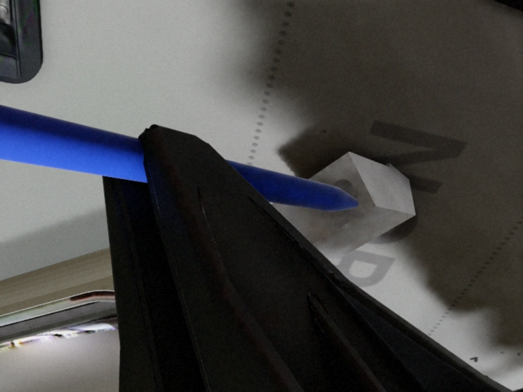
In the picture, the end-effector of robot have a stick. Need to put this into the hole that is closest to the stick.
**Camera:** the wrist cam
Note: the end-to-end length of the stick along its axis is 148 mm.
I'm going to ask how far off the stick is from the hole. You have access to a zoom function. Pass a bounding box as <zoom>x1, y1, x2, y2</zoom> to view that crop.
<zoom>240, 130, 400, 290</zoom>
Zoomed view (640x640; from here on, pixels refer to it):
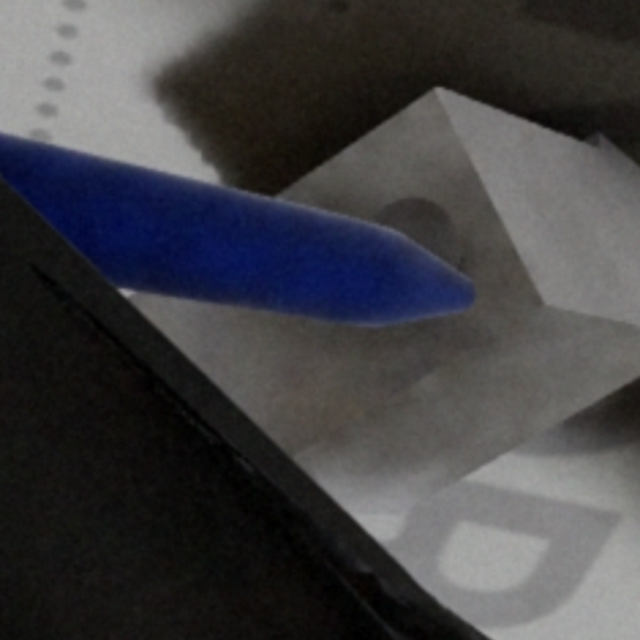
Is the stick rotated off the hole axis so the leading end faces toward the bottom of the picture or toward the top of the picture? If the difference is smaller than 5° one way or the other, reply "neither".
neither
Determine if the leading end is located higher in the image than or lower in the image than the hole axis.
Lower
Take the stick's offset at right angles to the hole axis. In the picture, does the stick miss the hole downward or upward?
It misses downward in the picture.
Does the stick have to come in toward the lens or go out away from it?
out
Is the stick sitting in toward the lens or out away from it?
in
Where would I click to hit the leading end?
(467, 295)
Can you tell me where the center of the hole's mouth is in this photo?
(408, 255)
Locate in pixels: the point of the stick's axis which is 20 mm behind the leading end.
(314, 265)
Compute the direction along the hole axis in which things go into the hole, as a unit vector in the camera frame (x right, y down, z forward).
[0.58, 0.11, 0.81]
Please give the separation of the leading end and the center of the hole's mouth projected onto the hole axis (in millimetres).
5.1
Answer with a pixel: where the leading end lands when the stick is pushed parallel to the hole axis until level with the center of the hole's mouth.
(500, 302)
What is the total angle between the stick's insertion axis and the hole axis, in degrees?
0
